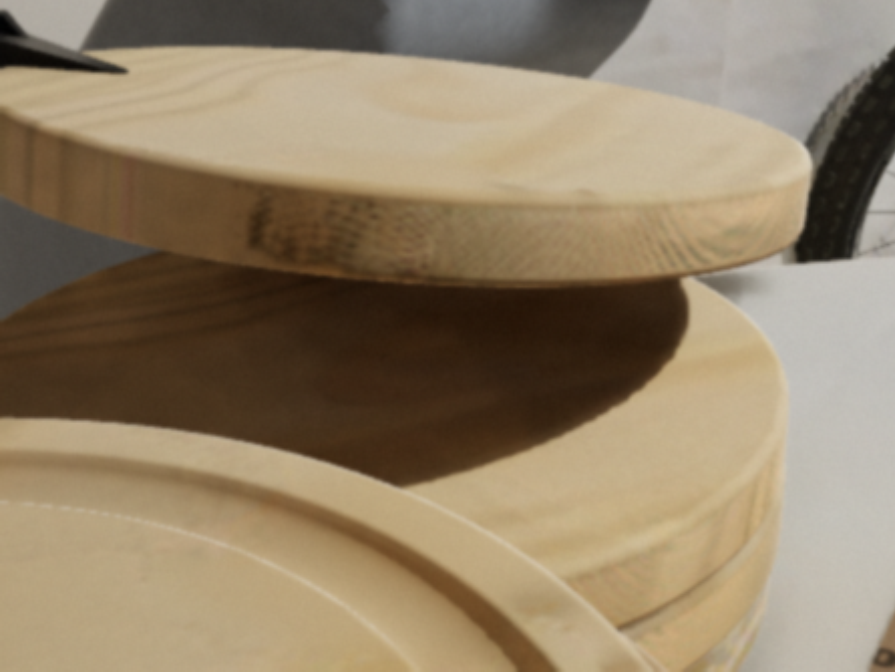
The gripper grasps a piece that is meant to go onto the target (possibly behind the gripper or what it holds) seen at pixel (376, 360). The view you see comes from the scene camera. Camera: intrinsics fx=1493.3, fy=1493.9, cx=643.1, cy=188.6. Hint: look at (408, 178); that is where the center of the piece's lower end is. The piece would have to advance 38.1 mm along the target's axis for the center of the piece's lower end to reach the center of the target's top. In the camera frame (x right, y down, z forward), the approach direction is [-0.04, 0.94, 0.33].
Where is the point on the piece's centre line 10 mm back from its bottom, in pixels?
(411, 140)
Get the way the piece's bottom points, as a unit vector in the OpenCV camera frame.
[-0.11, 0.97, 0.19]
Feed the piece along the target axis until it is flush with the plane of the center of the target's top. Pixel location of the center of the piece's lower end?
(410, 313)
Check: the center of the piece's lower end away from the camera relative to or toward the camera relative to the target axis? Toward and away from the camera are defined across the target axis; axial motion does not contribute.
away
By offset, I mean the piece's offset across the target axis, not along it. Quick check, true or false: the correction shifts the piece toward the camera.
True
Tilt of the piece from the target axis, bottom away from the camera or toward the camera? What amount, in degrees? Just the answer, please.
toward, 7 degrees
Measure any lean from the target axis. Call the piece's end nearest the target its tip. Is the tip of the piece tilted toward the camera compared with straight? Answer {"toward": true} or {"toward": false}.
{"toward": true}
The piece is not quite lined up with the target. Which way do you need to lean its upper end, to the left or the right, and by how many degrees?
To the left, 5°
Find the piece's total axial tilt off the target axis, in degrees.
9 degrees
